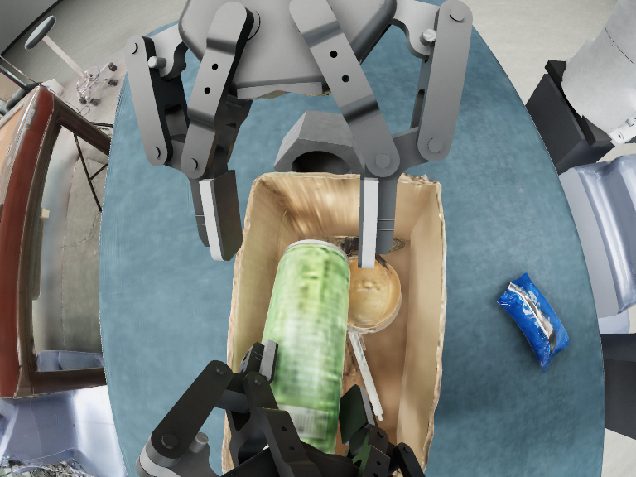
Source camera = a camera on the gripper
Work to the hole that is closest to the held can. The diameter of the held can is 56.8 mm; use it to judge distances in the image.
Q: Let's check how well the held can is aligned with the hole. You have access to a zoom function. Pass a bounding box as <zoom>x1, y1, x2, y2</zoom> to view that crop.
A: <zoom>130, 87, 520, 477</zoom>
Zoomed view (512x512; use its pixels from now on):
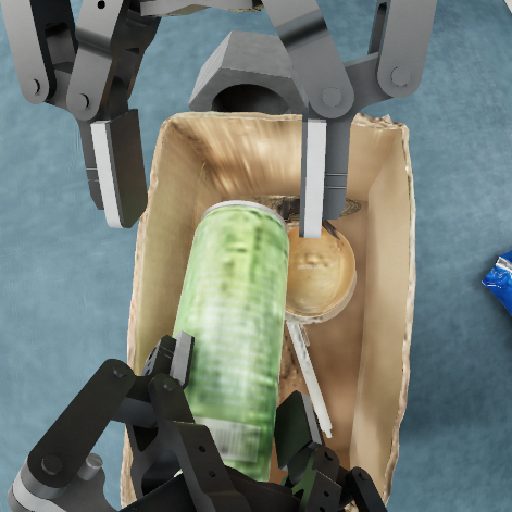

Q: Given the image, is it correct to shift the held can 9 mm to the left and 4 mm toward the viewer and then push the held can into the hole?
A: Not yet. Swing the held can's back end 5° away from the viewer, pivoting on its leading end. Then make that move, and push it straight in.
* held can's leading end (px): (243,227)
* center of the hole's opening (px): (250,115)
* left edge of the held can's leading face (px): (201,220)
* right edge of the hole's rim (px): (290,122)
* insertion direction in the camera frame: [0.14, -0.82, 0.56]
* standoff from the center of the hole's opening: 92 mm
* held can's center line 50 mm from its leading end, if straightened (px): (231,304)
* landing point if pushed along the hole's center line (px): (261,121)
